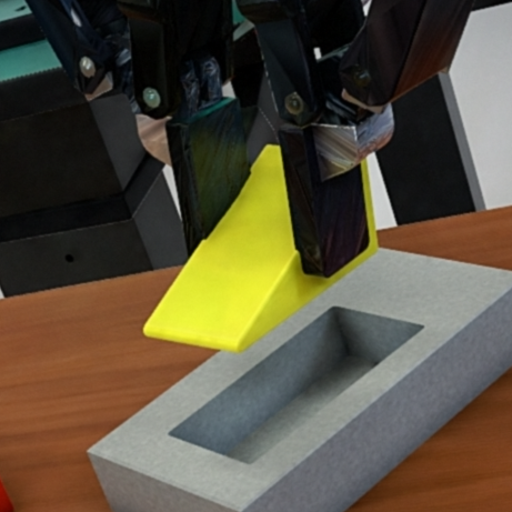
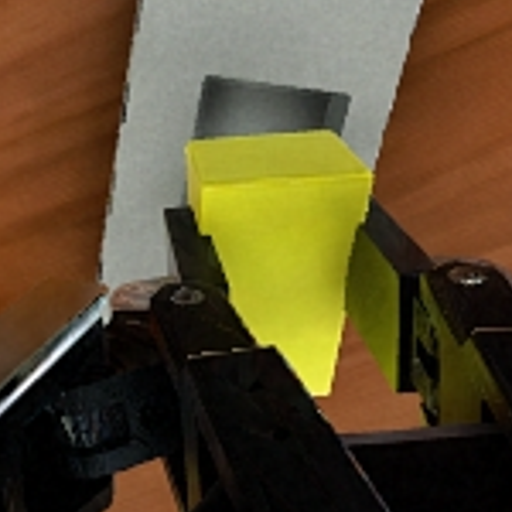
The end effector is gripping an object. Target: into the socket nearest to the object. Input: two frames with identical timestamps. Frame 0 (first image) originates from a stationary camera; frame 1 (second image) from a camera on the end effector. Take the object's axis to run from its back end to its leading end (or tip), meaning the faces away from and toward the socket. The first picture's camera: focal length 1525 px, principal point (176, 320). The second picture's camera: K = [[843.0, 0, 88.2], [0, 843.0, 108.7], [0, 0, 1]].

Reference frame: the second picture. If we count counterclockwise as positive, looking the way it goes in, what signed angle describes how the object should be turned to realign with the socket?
-11°

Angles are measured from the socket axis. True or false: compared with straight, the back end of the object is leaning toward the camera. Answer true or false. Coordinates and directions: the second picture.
true

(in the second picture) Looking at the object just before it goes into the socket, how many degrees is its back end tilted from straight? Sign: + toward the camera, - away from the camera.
+6°

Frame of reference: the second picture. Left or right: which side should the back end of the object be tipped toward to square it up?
Left
